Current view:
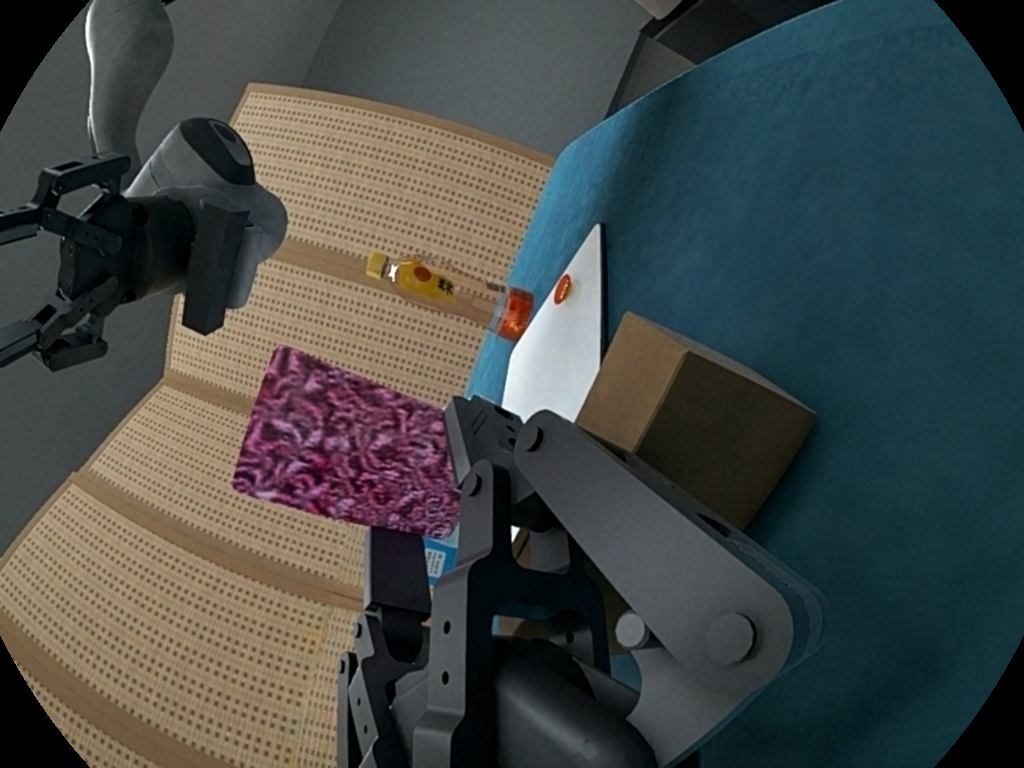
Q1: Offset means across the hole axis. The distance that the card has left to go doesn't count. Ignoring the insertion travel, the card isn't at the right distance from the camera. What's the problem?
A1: It's too far from the camera.
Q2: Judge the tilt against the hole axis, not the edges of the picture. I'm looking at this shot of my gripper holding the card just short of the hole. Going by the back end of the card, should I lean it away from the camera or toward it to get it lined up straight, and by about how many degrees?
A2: Away from the camera, 23°
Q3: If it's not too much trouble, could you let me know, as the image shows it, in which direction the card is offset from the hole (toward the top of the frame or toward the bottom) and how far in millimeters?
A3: Toward the top of the frame, 2.0 mm
